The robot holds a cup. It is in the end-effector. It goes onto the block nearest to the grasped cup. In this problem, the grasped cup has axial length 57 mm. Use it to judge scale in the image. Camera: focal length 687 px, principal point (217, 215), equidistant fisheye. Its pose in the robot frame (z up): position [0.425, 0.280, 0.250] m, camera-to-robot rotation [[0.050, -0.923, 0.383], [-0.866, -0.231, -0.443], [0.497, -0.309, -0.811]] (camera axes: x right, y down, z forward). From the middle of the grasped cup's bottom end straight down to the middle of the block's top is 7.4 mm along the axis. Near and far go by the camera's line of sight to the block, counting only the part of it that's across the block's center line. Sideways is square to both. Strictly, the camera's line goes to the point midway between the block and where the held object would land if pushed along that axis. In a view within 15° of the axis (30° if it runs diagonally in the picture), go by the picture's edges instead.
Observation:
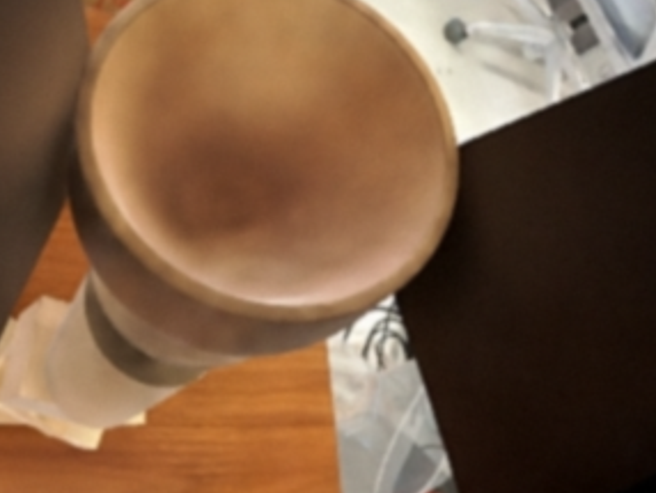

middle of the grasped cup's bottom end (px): (199, 260)
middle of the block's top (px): (162, 306)
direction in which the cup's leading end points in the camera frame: [-0.19, 0.33, 0.92]
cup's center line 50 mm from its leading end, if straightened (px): (378, 163)
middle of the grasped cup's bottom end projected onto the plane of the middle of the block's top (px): (181, 270)
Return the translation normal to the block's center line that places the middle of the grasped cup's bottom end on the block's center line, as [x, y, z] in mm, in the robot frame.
[-8.1, 3.6, 0.0]
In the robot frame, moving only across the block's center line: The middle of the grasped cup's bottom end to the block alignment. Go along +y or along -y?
+y
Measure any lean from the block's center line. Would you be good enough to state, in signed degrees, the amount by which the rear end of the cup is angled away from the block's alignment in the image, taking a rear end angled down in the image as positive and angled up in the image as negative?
-8.9°
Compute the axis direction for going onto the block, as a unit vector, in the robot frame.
[0.00, 0.00, -1.00]
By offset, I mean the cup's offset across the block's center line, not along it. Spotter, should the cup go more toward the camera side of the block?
Yes
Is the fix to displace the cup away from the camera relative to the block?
No
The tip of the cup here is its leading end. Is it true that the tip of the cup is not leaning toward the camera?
Yes
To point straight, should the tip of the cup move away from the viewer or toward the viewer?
toward
